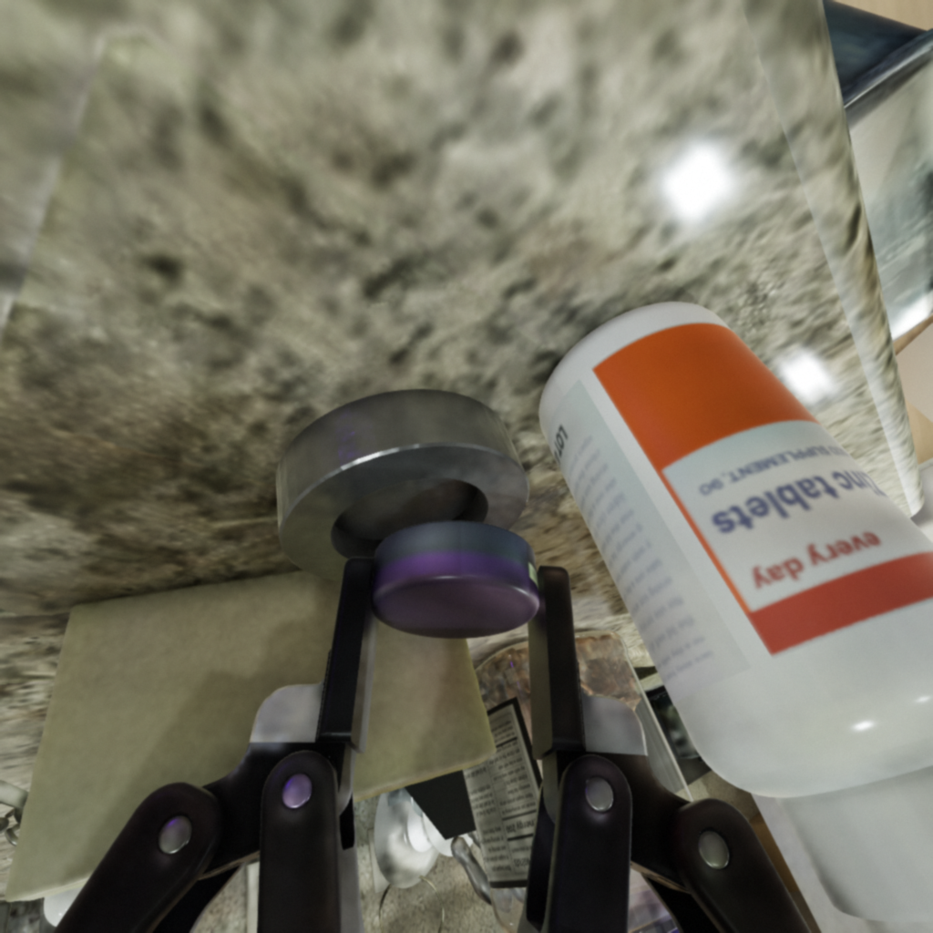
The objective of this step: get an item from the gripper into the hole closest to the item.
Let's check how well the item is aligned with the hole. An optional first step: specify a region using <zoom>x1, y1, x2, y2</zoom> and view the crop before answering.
<zoom>290, 310, 660, 680</zoom>
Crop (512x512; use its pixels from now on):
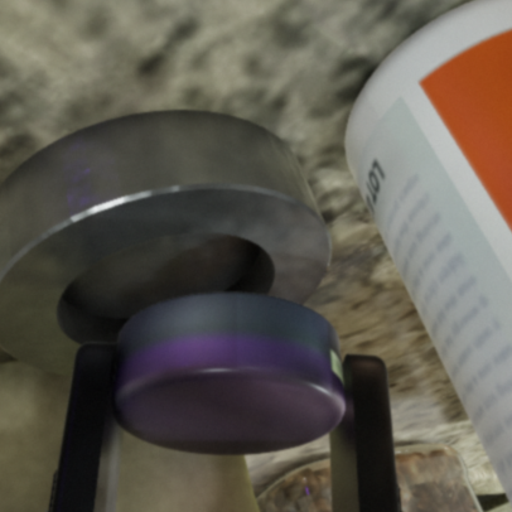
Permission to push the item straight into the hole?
No. Swing the item's rear end 15° right, pivoting on its leading end. Shift the item 8.3 mm left and 0.7 mm to the near side. Then slide it straight in.
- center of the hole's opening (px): (169, 299)
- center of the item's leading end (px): (228, 345)
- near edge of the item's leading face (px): (218, 289)
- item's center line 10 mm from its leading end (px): (228, 399)
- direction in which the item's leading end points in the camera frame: [0.00, -0.80, 0.60]
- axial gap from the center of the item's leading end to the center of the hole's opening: 12.0 mm
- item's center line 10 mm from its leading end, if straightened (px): (243, 397)
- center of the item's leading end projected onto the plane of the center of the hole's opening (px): (212, 289)
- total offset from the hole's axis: 8.3 mm
